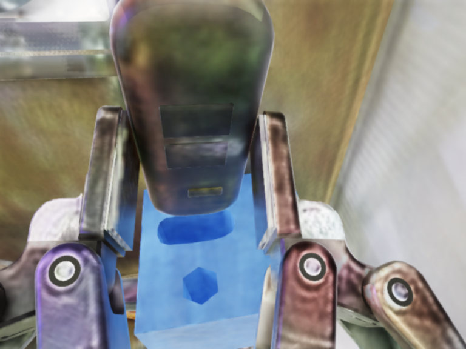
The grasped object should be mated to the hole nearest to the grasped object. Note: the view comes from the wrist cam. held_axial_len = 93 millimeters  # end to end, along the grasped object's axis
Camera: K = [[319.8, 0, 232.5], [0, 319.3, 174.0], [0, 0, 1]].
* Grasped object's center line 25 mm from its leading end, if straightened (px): (185, 166)
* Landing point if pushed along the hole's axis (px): (204, 241)
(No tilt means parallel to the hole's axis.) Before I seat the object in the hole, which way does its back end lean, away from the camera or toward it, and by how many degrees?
Toward the camera, by 12.3 degrees.
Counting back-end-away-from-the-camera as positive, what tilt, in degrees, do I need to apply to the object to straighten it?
12.3 degrees
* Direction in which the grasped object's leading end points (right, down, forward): [-0.09, 0.54, 0.84]
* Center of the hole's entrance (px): (196, 227)
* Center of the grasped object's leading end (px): (195, 206)
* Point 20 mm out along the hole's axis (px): (189, 203)
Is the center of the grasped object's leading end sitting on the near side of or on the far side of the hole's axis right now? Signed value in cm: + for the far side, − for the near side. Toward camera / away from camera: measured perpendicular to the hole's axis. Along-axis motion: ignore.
-0.9
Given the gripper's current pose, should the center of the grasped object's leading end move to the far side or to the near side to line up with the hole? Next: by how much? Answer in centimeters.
0.9 cm to the far side
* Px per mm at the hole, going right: 2.0
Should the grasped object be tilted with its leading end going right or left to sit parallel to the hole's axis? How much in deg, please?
6.0° right
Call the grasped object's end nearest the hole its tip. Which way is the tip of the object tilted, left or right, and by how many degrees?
Left, 6.0 degrees
